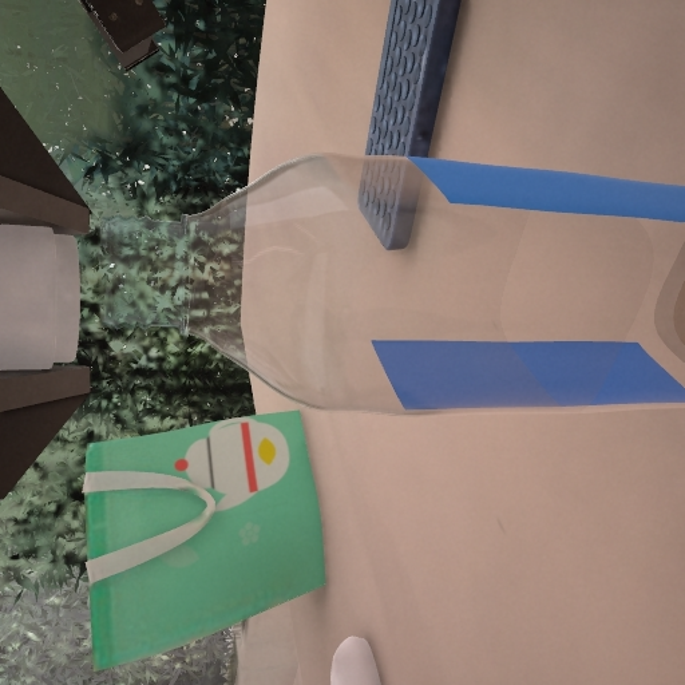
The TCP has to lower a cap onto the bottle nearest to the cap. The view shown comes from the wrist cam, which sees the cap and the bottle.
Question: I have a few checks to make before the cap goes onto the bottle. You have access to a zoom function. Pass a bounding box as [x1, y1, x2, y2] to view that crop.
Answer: [0, 120, 290, 410]
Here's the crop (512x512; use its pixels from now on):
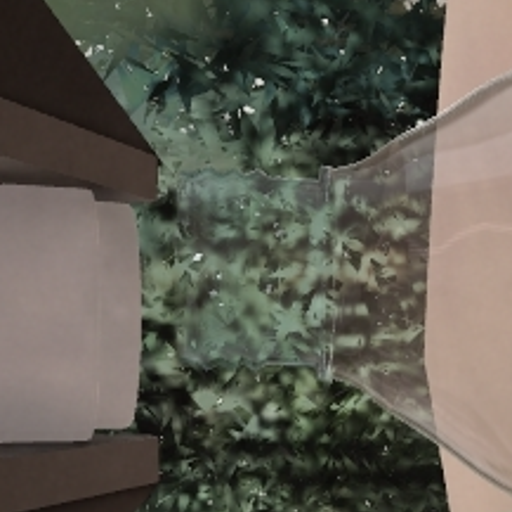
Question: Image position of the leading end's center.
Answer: [128, 316]
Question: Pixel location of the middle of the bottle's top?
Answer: [198, 268]
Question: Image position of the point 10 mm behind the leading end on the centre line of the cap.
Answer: [43, 314]
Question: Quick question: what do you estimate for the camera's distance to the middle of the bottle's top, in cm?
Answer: 16.1 cm
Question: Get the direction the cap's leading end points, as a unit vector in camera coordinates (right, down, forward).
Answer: [0.88, 0.00, 0.47]
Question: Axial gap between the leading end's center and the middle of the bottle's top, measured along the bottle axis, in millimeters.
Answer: 8.6 mm
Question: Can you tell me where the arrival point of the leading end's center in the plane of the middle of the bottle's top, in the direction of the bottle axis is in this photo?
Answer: [198, 318]
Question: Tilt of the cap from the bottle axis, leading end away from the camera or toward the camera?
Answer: away
